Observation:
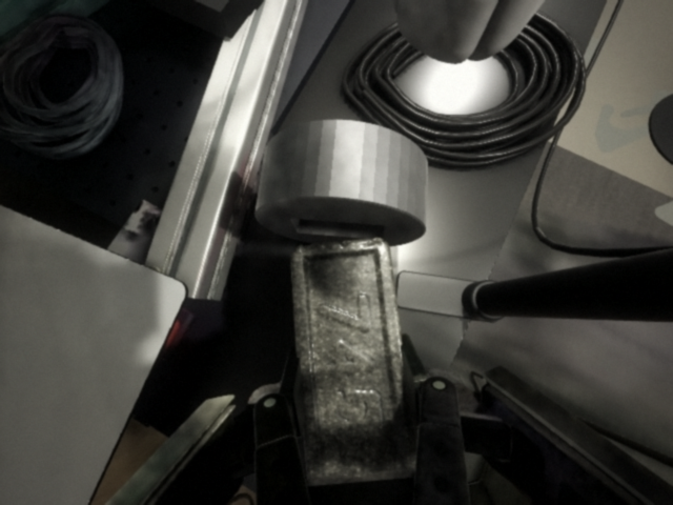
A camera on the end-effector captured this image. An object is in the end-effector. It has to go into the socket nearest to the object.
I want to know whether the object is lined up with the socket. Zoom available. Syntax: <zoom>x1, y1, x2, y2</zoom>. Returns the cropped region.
<zoom>120, 90, 510, 480</zoom>
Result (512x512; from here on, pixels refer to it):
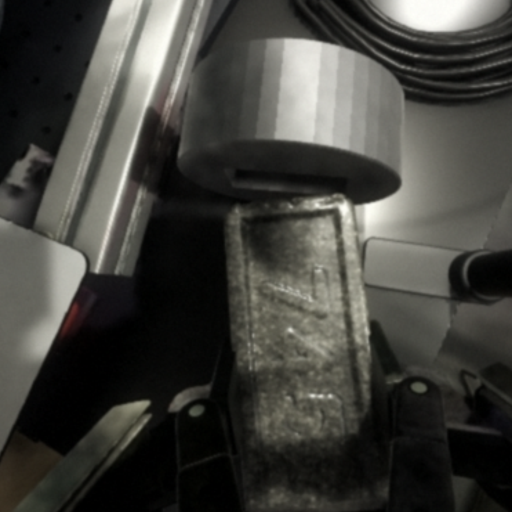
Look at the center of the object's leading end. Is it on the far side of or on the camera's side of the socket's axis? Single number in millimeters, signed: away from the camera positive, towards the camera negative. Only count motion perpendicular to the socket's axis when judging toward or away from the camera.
-2
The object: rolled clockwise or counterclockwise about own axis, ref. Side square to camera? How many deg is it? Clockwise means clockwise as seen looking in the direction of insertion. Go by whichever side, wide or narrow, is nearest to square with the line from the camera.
Counterclockwise, 1 degree
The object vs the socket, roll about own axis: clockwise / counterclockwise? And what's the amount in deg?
Counterclockwise, 1 degree
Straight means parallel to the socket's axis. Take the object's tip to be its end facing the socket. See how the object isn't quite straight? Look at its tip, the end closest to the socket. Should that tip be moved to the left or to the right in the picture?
Right
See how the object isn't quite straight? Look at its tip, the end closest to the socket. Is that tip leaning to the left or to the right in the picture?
Left
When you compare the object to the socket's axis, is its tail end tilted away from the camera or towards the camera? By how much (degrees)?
0 degrees
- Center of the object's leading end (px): (287, 202)
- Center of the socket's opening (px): (288, 183)
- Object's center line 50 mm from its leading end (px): (300, 327)
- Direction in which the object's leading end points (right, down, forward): [-0.10, -0.97, 0.20]
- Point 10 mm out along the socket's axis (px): (286, 206)
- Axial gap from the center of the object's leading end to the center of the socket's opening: 9 mm
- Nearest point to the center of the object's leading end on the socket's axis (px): (286, 203)
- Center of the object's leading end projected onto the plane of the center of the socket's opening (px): (289, 182)
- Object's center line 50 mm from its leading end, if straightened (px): (275, 327)
